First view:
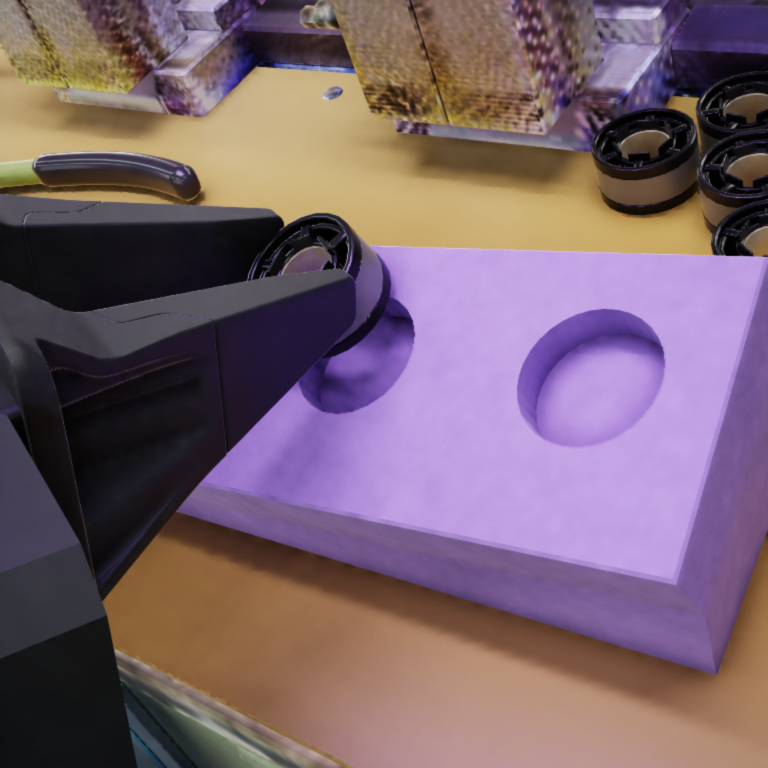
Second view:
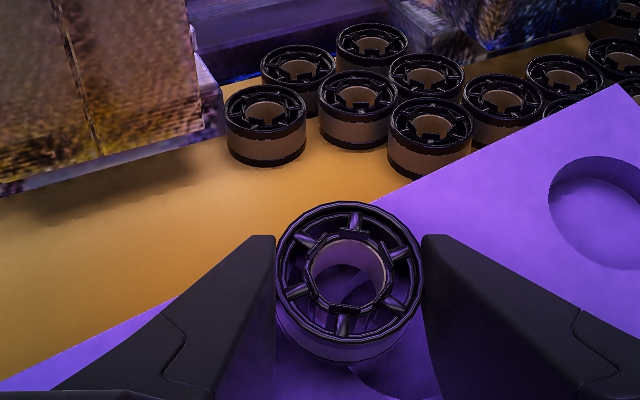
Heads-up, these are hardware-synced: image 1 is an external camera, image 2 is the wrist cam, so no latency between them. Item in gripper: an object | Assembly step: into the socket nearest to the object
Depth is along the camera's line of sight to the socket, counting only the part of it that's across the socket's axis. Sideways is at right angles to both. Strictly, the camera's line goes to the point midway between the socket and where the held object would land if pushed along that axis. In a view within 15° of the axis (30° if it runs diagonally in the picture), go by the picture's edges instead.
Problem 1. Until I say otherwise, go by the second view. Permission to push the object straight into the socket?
Not yet. Move the object 13 mm right. Then guide it straight in.
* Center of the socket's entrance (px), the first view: (354,352)
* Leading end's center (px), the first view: (337,303)
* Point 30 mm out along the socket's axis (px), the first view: (268,271)
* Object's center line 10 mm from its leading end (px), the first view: (309,277)
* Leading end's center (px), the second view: (342,296)
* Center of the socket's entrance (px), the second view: (406,325)
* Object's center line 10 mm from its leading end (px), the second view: (347,277)
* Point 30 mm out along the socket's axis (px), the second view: (443,258)
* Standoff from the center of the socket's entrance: 2 mm
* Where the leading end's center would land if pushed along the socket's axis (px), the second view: (342,300)
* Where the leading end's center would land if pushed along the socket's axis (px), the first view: (341,307)
